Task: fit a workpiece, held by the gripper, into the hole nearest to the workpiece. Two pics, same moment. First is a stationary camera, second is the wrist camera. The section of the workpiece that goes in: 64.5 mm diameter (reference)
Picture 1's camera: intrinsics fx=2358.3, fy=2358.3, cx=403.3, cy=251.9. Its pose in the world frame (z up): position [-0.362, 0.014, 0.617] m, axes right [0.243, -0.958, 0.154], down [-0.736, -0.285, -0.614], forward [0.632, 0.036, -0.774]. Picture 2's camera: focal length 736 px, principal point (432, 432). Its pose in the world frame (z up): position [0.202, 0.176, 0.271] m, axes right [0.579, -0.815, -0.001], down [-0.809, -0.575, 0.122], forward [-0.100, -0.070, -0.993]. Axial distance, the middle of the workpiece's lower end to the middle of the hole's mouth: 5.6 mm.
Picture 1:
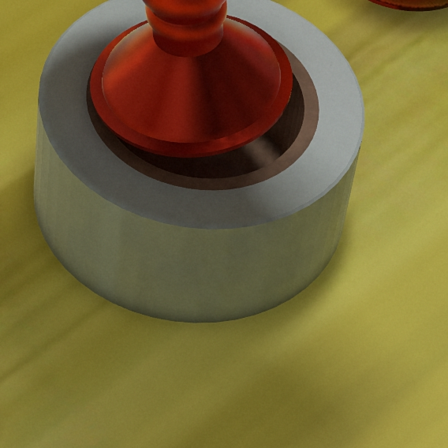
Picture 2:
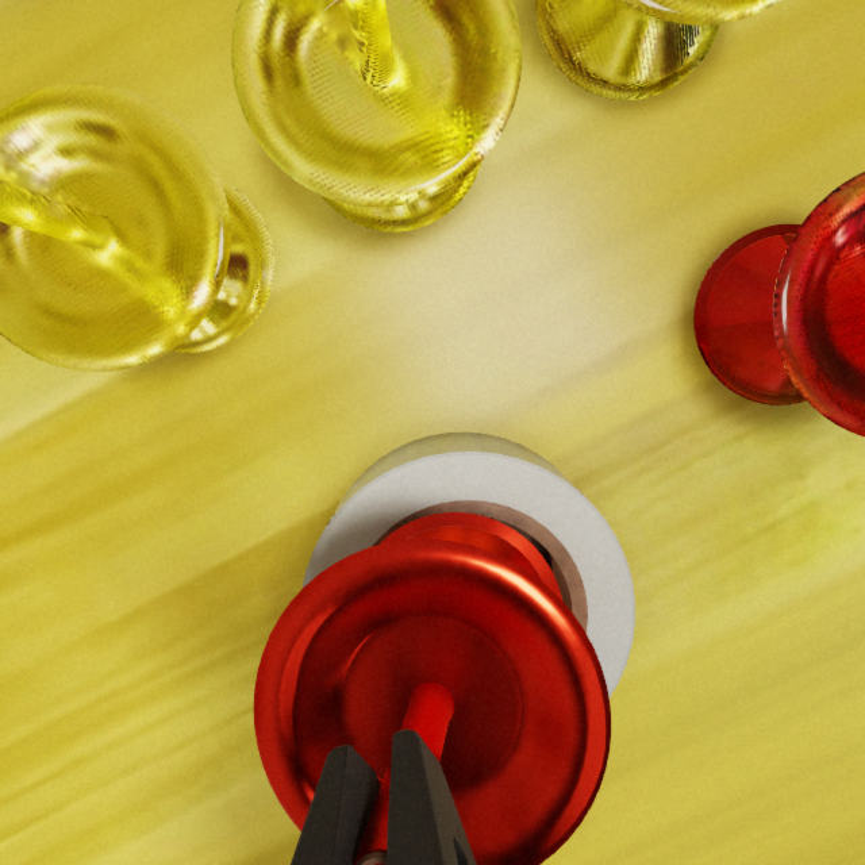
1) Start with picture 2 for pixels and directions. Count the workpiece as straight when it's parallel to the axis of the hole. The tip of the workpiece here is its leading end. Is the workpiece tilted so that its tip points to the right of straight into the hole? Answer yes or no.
yes

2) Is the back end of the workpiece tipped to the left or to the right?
left

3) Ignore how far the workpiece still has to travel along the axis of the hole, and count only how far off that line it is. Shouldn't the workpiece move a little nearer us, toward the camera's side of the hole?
No

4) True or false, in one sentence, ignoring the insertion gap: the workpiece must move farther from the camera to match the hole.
True, it must move farther from the camera.

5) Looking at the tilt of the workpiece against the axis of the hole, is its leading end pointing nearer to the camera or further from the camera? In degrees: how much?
Further, 6°

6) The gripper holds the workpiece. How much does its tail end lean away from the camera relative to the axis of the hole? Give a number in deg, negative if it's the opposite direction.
-6
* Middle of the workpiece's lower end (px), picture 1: (191, 85)
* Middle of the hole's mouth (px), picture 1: (203, 100)
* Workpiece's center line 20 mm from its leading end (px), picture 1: (188, 39)
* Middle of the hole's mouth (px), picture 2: (467, 617)
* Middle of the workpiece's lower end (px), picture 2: (456, 617)
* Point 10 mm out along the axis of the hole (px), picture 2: (469, 630)
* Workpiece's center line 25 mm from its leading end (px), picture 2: (449, 642)
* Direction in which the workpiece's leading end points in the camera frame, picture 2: [0.11, -0.03, 0.99]
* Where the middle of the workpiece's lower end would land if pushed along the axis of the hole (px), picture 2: (456, 610)
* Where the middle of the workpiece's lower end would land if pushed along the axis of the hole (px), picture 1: (190, 96)
